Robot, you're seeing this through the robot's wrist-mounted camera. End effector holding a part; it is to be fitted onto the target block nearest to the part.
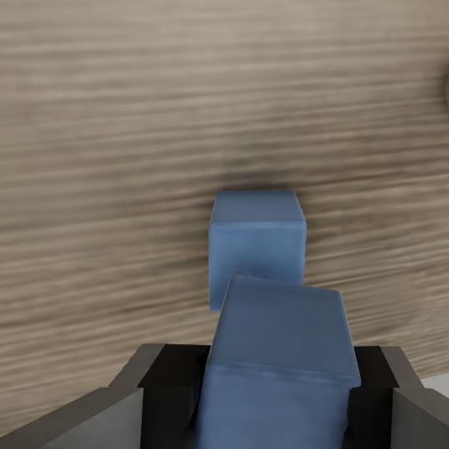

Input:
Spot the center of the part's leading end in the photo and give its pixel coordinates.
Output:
(277, 324)
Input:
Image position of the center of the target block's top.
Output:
(257, 268)
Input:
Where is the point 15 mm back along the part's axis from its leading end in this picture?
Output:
(273, 373)
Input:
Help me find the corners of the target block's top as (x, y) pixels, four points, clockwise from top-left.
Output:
(207, 225), (307, 222), (302, 307), (209, 314)
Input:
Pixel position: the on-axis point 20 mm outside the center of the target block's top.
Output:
(259, 316)
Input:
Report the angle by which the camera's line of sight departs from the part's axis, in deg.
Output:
42
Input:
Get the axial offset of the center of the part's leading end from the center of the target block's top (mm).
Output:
13
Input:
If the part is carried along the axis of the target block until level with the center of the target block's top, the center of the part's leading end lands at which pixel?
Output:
(273, 292)
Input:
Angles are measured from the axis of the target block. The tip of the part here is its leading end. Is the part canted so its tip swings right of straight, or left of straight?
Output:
Right
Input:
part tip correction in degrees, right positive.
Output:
-7
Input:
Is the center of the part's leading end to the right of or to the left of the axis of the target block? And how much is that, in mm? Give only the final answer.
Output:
4 mm right
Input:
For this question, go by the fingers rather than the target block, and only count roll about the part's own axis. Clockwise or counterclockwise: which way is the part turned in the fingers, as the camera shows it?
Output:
clockwise
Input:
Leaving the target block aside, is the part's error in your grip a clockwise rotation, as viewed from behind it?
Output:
Yes
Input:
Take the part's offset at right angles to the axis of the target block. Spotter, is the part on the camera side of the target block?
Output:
No
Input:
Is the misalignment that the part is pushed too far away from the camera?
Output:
Yes
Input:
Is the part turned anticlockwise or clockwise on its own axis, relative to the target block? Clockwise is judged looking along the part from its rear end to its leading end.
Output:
Clockwise
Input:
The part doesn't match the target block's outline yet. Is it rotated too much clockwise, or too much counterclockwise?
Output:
It's rotated too much clockwise.
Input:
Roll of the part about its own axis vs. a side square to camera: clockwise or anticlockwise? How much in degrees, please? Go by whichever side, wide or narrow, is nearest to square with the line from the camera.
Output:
8 degrees clockwise
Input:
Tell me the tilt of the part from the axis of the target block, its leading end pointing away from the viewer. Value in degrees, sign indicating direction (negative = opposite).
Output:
0
